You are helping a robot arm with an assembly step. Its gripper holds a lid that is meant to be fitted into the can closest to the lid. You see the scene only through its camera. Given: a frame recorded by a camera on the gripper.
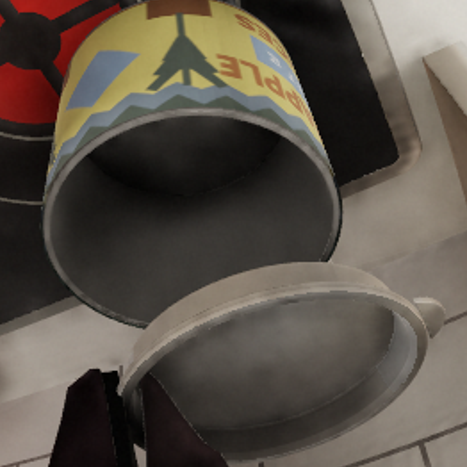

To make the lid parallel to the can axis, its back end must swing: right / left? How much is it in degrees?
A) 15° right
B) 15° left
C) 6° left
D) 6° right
C
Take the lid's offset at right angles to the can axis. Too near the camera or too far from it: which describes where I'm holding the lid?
Too far from it.
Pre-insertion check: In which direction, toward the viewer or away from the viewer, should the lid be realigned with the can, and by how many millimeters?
Toward the viewer, 19.7 mm
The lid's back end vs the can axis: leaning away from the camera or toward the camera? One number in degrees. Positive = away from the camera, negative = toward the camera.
4
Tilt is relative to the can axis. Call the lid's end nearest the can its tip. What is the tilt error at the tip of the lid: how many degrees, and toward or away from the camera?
4° toward the camera
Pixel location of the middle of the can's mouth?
[193, 236]
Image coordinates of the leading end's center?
[266, 354]
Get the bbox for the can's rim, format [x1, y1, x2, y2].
[51, 116, 331, 326]
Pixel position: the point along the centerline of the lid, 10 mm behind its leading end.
[277, 395]
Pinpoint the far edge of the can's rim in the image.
[209, 325]
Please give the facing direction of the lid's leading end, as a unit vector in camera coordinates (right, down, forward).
[-0.19, -0.66, 0.73]
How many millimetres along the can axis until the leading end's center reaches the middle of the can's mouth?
18.1 mm
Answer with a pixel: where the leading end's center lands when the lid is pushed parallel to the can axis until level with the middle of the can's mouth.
[254, 291]
